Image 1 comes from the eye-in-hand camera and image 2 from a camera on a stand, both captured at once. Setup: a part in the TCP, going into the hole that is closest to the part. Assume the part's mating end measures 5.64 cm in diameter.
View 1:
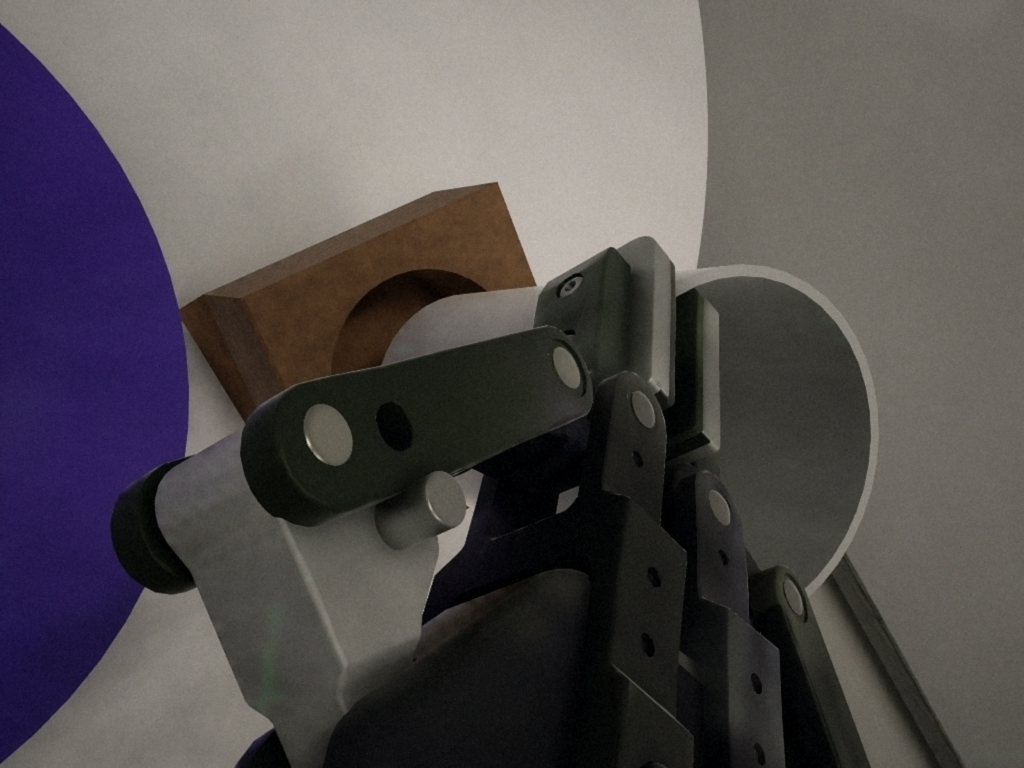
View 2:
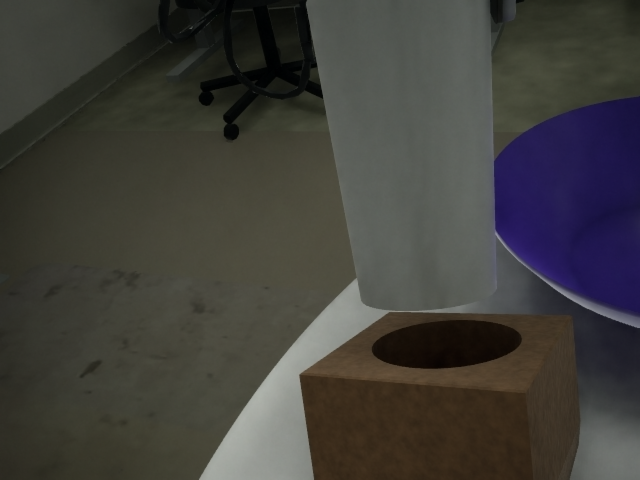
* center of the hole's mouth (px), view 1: x=429, y=371
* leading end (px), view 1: x=469, y=391
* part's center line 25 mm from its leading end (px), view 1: x=512, y=401
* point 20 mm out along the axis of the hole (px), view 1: x=459, y=378
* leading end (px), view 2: x=427, y=292
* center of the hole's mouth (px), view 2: x=445, y=341
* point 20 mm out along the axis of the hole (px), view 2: x=439, y=292
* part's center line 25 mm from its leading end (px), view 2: x=420, y=228
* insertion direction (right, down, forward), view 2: [0.13, 0.98, 0.14]
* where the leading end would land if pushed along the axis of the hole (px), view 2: x=433, y=342
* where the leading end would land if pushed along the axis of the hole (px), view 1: x=438, y=384

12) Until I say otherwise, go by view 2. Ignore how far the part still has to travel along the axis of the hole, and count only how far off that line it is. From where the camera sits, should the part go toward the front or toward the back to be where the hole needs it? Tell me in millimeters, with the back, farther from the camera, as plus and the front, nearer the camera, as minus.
-1 mm

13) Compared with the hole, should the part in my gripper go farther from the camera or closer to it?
It should go closer to the camera.

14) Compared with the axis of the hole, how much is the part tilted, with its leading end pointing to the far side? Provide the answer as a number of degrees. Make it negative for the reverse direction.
0

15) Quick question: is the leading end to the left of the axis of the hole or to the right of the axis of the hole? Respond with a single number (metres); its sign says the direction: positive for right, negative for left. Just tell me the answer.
-0.005

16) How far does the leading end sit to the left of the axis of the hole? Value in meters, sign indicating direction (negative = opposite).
+0.005

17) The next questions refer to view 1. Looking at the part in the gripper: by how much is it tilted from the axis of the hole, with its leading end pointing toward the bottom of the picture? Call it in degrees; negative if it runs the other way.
0
